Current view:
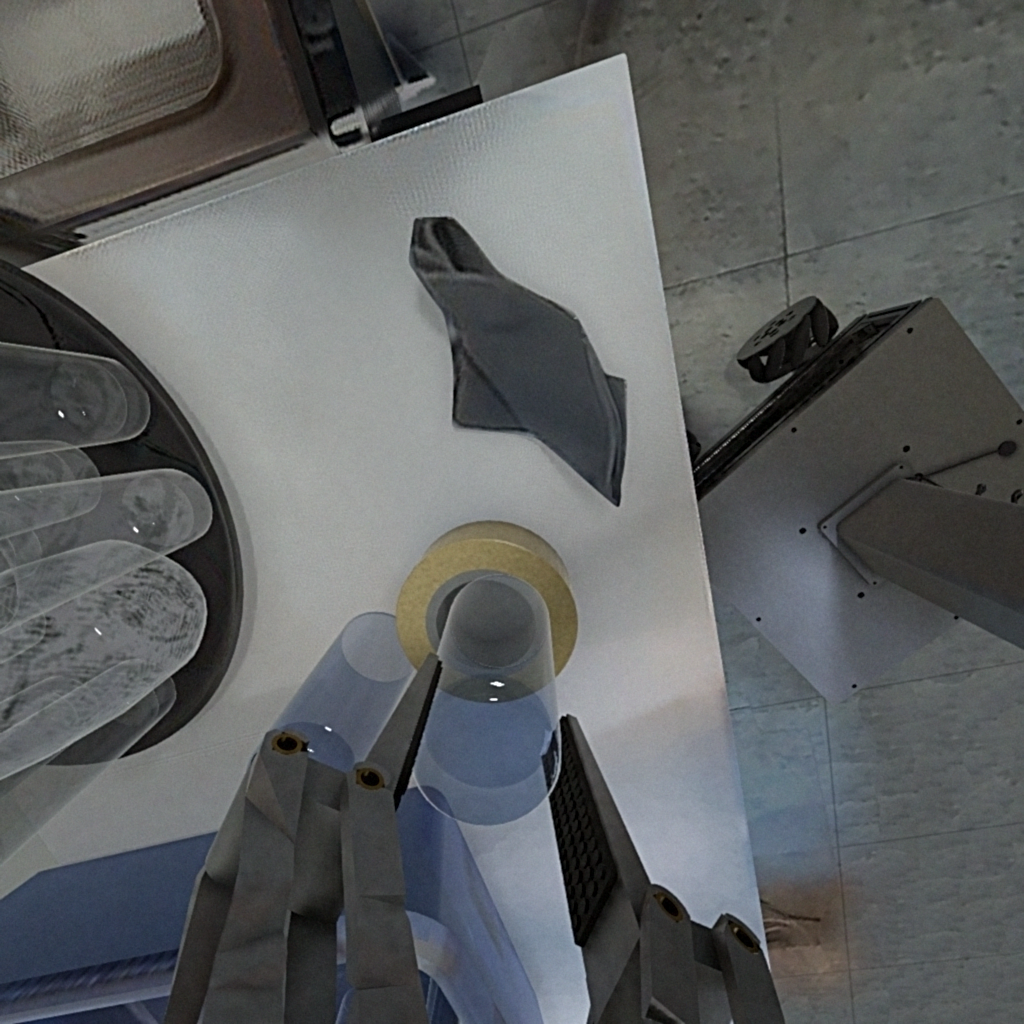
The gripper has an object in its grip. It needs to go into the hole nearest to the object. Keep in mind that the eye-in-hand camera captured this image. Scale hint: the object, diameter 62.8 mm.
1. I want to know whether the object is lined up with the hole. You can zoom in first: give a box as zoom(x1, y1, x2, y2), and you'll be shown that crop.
zoom(320, 490, 730, 900)
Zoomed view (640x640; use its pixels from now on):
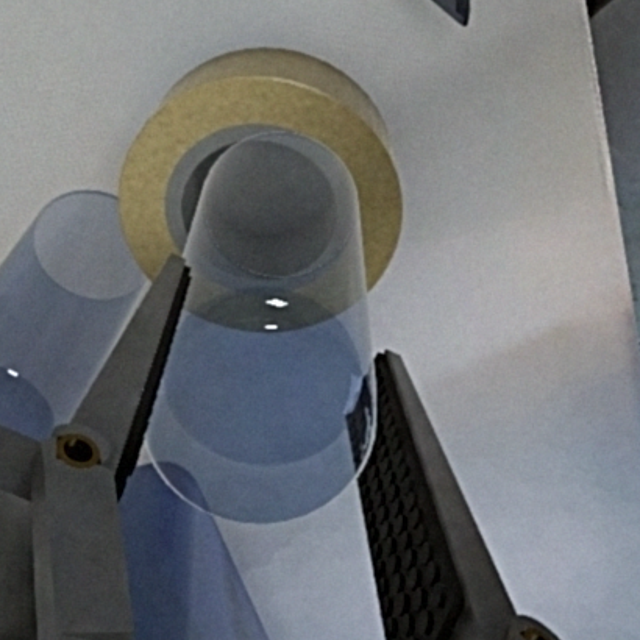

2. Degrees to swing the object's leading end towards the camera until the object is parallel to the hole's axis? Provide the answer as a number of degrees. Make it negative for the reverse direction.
7

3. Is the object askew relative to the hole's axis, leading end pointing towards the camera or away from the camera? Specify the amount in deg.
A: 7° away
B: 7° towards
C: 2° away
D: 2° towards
A

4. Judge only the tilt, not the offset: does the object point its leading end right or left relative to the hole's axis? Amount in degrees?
left, 1°

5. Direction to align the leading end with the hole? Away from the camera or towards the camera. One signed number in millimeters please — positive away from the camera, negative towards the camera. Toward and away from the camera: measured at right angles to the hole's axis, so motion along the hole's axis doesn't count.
7.0

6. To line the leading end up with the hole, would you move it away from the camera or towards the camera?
away
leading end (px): (279, 205)
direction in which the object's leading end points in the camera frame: [0.01, -0.15, 0.99]
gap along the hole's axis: 3.8 mm
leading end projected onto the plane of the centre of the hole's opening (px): (280, 200)
